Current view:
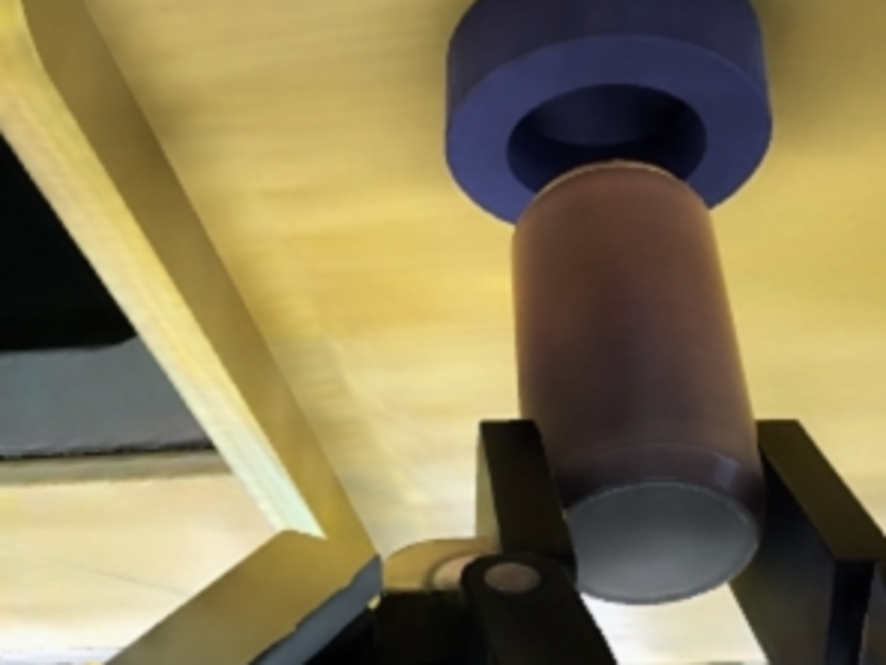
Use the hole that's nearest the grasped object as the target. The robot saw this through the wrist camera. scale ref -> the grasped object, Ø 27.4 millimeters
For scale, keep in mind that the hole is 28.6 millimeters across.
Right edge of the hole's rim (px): [707, 141]
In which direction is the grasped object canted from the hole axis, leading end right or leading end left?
Left
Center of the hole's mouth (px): [605, 149]
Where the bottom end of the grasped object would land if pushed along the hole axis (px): [604, 136]
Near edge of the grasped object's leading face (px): [604, 157]
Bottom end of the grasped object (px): [609, 229]
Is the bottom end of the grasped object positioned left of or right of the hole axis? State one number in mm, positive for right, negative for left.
0.0
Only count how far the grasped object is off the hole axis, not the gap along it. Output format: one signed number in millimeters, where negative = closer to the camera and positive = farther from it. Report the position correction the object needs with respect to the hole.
3.0
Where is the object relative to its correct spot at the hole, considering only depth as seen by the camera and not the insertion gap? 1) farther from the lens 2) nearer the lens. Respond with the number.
2
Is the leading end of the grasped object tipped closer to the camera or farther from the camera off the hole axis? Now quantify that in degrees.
15 deg farther
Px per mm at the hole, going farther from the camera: 4.3
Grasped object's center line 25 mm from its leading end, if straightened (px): [616, 390]
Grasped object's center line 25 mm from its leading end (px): [626, 359]
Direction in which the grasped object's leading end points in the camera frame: [0.04, -0.74, 0.67]
